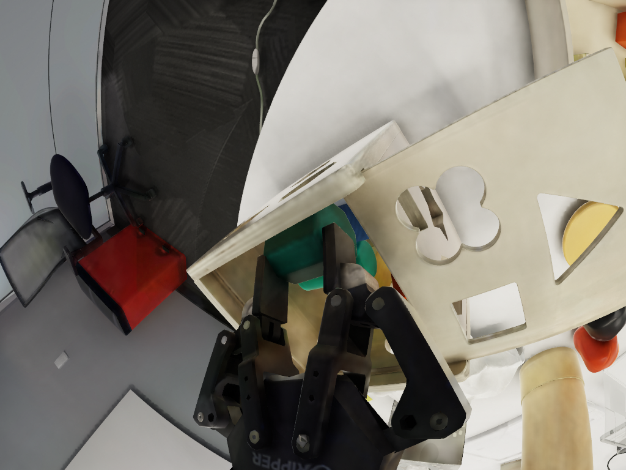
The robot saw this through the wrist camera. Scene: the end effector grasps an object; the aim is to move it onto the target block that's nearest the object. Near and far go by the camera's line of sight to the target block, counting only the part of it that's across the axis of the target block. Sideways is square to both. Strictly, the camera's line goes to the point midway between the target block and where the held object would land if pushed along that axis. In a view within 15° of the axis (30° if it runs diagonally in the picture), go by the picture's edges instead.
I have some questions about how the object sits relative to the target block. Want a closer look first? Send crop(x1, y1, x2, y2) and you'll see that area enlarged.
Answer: crop(280, 160, 420, 300)
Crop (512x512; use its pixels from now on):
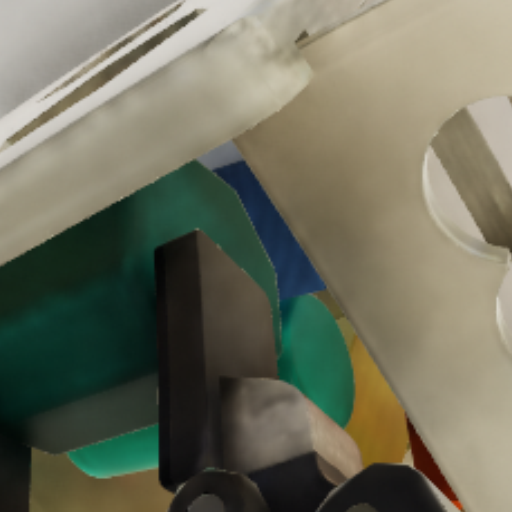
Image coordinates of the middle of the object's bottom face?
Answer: [163, 270]
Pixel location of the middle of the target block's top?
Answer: [231, 242]
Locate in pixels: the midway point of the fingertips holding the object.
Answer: [87, 316]
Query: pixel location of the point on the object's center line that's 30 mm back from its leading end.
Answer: [76, 334]
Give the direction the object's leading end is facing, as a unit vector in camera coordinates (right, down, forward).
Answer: [0.48, -0.32, 0.82]
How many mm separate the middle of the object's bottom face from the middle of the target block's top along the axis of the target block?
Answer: 18 mm
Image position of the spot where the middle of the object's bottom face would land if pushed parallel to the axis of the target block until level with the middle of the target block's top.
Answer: [196, 225]
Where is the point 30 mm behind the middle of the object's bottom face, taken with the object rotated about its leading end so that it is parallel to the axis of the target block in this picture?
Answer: [94, 366]
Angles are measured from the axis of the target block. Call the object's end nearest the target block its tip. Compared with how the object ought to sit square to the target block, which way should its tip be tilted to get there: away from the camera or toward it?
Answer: Toward it
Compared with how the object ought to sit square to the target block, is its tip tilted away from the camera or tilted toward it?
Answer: Away from the camera
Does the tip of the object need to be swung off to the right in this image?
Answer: No.
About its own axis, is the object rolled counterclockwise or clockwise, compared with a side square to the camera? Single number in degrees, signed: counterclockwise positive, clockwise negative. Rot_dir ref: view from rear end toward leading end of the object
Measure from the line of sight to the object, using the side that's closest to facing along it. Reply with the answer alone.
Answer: -11
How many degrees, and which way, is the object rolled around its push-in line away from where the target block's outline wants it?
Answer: 8° counterclockwise.
